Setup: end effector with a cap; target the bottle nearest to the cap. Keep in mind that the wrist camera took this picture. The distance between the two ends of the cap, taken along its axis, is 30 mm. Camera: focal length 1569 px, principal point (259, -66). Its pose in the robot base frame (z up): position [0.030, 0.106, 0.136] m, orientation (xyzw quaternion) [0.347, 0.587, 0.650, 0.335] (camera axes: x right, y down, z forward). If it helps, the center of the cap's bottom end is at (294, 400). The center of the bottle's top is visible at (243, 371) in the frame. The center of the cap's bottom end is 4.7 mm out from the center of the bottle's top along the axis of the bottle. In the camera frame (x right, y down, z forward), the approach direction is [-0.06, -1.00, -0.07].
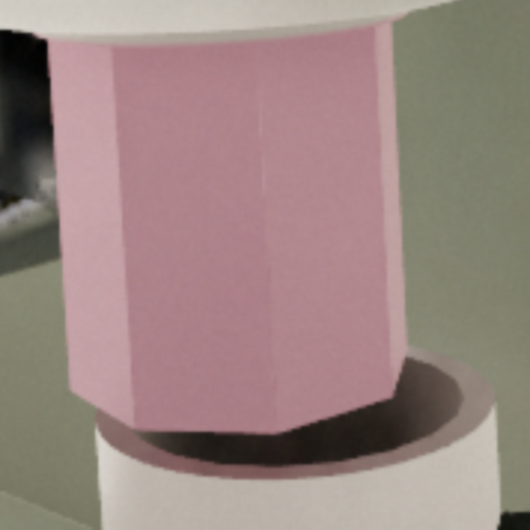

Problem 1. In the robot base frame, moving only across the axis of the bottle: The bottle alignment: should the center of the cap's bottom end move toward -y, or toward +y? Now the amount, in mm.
-y, 6.4 mm
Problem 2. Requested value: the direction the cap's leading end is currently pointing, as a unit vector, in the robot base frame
[0.02, 0.01, -1.00]
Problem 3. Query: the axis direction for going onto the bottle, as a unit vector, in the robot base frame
[0.00, 0.00, -1.00]
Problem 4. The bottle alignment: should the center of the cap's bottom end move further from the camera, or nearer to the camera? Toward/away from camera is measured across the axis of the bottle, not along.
nearer
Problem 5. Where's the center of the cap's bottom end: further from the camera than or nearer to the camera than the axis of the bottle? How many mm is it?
further, 7.6 mm
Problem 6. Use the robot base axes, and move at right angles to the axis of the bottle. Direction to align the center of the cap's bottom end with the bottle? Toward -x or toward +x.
-x
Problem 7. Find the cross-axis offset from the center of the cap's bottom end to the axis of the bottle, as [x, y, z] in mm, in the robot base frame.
[-5.0, -6.4, 0.0]
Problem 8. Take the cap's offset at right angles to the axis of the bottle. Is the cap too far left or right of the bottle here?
right
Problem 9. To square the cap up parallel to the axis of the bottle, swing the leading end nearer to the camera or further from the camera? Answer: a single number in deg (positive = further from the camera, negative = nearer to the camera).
-1
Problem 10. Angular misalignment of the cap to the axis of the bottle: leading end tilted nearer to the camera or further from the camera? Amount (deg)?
further, 1°
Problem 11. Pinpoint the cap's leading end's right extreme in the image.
(492, 387)
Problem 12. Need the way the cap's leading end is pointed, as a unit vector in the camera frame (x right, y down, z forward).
[-0.06, -1.00, -0.05]
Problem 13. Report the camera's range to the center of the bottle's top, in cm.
8.9 cm
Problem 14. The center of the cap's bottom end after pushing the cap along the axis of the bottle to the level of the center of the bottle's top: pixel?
(289, 323)
